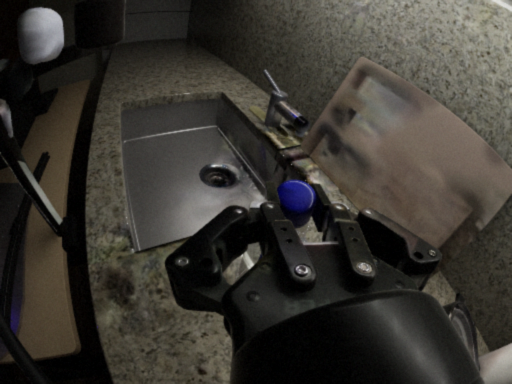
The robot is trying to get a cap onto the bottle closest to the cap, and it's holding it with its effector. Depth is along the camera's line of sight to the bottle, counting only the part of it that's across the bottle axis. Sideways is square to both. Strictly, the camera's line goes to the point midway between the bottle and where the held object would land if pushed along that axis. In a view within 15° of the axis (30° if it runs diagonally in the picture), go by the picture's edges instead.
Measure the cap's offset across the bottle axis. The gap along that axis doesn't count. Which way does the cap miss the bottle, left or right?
left
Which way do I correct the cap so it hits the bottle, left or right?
right
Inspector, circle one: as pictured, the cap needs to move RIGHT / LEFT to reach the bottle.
Right
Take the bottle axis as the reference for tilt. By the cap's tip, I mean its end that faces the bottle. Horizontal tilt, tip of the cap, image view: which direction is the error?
Right
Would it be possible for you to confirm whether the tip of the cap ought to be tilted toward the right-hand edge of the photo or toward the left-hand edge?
It ought to be tilted toward the left-hand edge.
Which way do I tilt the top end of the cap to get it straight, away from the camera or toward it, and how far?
Away from the camera, 12 degrees
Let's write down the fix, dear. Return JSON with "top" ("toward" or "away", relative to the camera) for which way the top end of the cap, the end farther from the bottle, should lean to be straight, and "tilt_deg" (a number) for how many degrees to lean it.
{"top": "away", "tilt_deg": 12}
